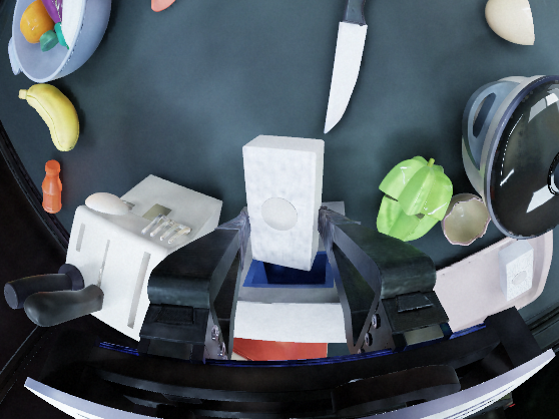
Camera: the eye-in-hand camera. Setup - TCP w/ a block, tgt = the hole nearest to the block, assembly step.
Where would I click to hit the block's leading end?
x=285, y=254
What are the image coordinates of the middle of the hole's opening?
x=290, y=268
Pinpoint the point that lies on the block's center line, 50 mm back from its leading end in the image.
x=284, y=181
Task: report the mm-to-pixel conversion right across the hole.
1.7
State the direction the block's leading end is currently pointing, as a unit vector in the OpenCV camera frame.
[0.03, 0.89, 0.46]
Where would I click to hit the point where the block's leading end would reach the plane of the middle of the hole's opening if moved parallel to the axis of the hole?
x=286, y=258
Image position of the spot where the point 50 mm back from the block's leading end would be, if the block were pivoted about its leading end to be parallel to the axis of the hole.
x=272, y=181
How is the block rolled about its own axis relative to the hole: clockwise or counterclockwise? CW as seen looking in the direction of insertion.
clockwise
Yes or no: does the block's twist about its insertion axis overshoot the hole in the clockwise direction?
Yes
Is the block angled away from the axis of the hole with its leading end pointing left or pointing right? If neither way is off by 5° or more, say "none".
left
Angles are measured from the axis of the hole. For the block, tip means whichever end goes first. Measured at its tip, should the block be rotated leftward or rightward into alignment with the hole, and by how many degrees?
Rightward, 7°
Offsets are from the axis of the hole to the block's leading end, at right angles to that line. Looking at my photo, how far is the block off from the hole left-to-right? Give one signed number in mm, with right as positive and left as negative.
-1.3 mm
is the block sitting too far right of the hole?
no
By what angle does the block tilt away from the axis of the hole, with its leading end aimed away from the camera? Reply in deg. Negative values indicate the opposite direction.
+3
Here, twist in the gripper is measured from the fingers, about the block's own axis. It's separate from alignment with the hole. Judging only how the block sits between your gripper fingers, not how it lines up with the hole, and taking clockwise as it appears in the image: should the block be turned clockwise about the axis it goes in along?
No
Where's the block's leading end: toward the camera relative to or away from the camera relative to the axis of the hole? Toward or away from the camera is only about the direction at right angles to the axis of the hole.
away
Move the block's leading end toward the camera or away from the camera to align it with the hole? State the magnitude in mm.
toward, 10.6 mm
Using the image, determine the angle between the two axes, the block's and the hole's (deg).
8°
